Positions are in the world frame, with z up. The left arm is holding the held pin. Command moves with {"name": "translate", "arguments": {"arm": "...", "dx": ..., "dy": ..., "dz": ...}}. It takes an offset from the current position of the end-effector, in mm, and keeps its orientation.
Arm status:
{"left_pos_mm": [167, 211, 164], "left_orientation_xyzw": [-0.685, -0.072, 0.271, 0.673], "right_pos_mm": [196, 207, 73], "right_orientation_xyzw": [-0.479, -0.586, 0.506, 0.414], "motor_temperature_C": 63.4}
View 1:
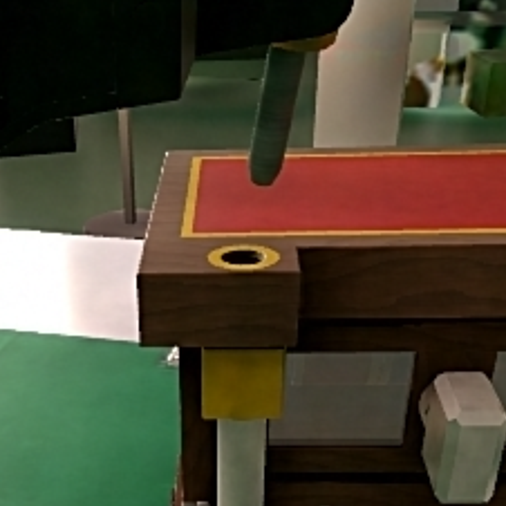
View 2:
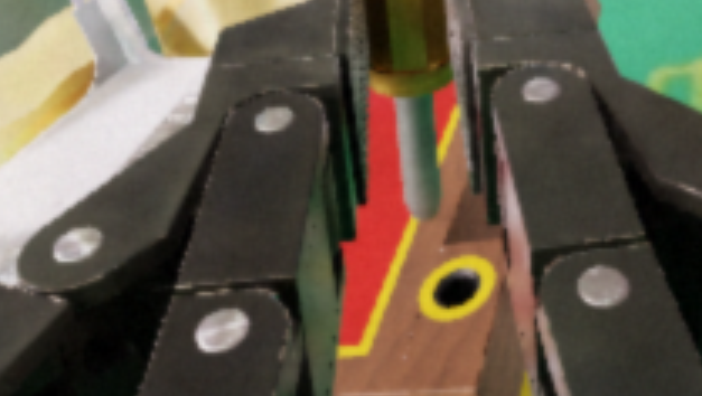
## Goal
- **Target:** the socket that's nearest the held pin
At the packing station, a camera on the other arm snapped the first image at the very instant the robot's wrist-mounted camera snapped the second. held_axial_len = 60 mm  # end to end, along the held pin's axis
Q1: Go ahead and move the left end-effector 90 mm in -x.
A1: {"name": "translate", "arguments": {"arm": "left", "dx": -90, "dy": 0, "dz": 0}}

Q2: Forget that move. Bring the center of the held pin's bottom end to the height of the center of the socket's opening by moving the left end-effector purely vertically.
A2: {"name": "translate", "arguments": {"arm": "left", "dx": 0, "dy": 0, "dz": -12}}
